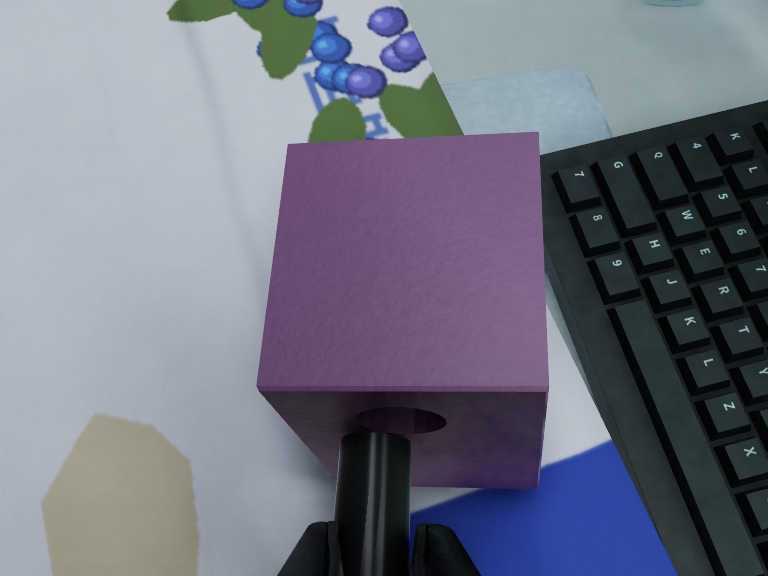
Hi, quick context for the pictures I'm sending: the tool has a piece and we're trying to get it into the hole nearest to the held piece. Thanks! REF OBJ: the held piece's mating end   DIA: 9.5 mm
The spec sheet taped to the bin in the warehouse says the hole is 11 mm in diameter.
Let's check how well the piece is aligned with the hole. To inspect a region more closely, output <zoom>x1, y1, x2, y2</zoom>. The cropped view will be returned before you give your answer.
<zoom>250, 296, 530, 576</zoom>
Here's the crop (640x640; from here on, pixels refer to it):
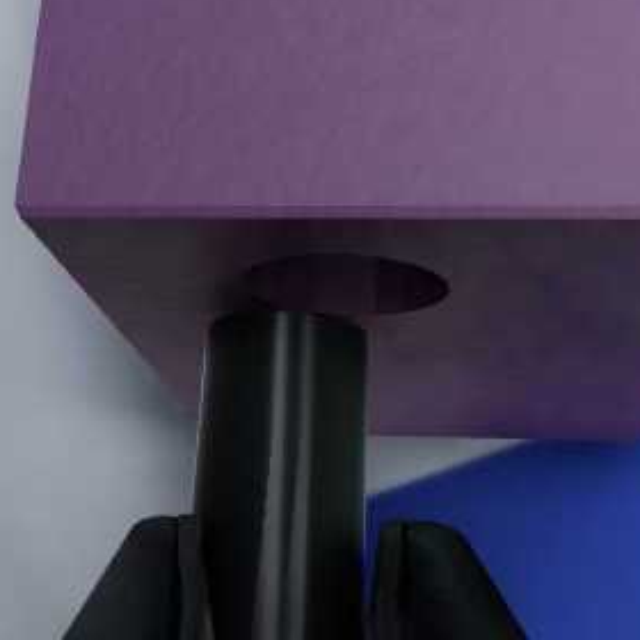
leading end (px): (287, 331)
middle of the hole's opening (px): (345, 286)
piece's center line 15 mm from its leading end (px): (273, 615)
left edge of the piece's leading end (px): (206, 328)
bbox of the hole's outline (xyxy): [240, 253, 450, 315]
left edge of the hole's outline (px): (240, 280)
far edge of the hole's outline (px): (342, 315)
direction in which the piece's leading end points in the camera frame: [0.05, -0.91, 0.41]
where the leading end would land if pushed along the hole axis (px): (288, 312)
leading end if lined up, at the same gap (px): (344, 306)

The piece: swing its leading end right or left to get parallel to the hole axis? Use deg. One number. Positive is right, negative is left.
0

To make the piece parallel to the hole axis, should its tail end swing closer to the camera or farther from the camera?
closer

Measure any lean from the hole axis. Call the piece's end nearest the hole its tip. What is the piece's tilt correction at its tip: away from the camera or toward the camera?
The tip needs 2° away from the camera.

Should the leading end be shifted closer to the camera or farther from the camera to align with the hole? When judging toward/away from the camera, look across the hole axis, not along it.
closer

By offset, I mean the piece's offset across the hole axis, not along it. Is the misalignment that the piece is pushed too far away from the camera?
Yes

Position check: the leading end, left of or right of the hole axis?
left

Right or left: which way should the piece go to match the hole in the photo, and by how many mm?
Right, 3.0 mm
